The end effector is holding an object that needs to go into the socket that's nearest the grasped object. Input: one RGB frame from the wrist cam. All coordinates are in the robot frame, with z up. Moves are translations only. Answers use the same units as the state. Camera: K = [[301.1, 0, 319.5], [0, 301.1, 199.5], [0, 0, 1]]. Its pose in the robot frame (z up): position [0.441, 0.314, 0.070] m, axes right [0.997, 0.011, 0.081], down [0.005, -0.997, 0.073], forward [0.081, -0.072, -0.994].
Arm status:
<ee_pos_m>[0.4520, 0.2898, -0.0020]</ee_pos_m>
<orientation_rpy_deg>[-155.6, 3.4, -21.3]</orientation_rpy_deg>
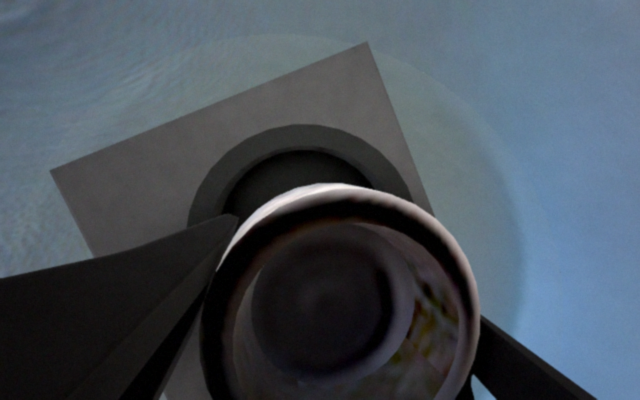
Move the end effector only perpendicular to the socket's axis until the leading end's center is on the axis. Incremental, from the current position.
[-0.0056, 0.0099, 0.0000]
